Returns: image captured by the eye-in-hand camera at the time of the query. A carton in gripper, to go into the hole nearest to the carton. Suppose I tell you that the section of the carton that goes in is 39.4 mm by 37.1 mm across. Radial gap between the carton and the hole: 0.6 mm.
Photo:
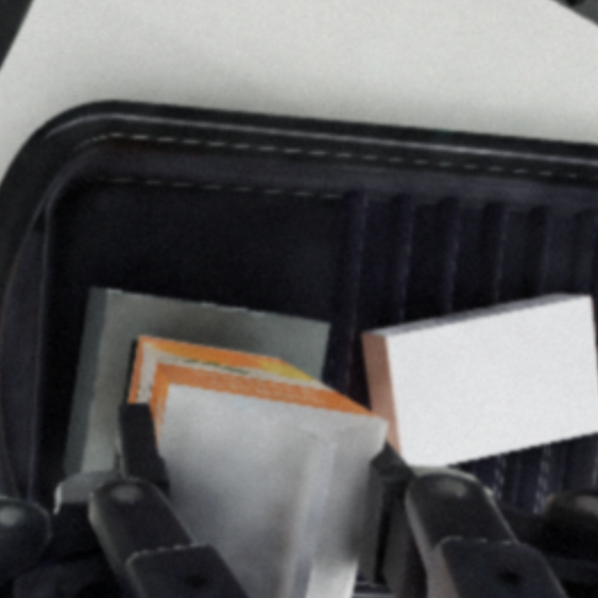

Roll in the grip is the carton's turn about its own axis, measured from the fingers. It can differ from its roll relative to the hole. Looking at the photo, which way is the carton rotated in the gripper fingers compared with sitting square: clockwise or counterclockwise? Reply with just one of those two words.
clockwise

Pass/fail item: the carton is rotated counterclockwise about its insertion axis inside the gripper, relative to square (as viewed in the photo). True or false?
False

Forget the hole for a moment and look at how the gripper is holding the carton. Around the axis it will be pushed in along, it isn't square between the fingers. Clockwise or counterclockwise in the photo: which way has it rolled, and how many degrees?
clockwise, 11.0 degrees

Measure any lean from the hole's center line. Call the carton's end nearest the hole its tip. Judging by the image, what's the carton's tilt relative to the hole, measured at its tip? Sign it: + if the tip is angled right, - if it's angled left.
8.1°

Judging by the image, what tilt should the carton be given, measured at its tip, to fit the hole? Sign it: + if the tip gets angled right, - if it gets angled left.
-8.1°

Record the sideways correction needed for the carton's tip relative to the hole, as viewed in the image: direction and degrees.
Left, 8.1°

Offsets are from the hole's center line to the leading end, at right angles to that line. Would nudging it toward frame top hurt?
Yes
